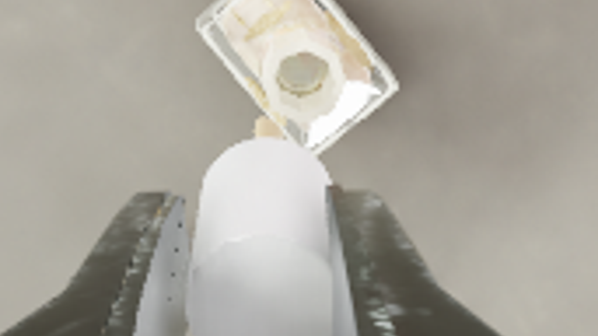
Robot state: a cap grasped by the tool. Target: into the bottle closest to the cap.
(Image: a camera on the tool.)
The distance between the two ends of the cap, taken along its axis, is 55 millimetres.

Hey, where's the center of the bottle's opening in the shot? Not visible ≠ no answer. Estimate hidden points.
(304, 81)
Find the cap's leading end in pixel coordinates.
(269, 125)
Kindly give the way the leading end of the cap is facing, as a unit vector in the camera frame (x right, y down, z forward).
[-0.01, -0.31, 0.95]
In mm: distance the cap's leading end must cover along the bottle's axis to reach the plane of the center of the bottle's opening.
Unclear from nearly end-on: probably 0 to 9 mm. A look from the side would help.
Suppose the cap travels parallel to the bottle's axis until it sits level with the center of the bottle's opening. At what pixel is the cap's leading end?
(269, 124)
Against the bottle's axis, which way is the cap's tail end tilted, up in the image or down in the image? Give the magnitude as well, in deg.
Down, 9.2 degrees
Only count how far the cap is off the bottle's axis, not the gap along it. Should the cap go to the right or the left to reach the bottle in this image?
The right
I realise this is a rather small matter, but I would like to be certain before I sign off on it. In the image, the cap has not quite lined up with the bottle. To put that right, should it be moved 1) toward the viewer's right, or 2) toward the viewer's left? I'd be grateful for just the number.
1
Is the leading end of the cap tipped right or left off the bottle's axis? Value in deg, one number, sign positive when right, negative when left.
0.8
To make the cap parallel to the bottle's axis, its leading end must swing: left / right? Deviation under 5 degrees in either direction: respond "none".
none
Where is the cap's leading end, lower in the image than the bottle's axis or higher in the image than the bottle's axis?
Lower
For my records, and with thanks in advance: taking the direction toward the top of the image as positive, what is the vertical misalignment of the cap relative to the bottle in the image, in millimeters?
-5.7 mm
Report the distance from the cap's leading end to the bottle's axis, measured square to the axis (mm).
7.3 mm
